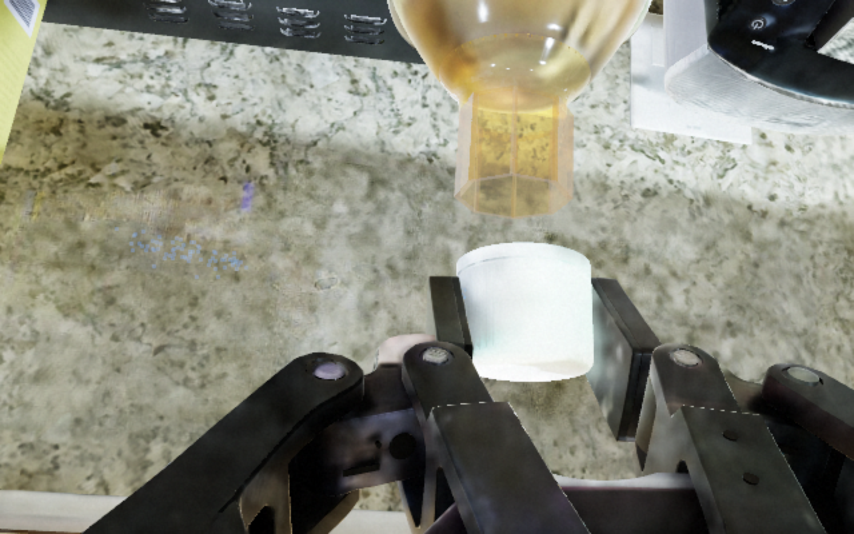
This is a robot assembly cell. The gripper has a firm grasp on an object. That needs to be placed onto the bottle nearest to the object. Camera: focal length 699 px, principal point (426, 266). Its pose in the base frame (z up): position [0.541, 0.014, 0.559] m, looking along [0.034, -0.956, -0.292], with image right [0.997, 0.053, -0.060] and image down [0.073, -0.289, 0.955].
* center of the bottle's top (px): (512, 198)
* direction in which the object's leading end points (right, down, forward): [0.06, -0.93, 0.36]
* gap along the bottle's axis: 12.6 mm
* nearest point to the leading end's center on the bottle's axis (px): (511, 250)
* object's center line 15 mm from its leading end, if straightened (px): (521, 328)
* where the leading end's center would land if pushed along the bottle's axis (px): (523, 217)
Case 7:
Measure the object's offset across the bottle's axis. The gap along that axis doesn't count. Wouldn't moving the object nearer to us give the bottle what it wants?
Yes
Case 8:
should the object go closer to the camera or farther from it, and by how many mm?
closer to the camera, 12.0 mm
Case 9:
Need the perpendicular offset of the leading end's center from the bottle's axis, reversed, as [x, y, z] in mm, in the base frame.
[-4.6, 11.4, 0.0]
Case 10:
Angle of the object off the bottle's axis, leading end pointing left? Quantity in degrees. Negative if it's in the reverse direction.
+1
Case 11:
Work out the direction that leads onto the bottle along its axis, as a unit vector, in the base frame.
[0.00, 0.00, -1.00]
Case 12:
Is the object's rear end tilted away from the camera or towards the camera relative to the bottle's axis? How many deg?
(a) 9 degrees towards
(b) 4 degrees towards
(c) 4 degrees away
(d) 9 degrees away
b
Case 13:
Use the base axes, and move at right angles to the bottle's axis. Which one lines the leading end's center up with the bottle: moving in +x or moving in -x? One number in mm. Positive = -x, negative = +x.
+4.6
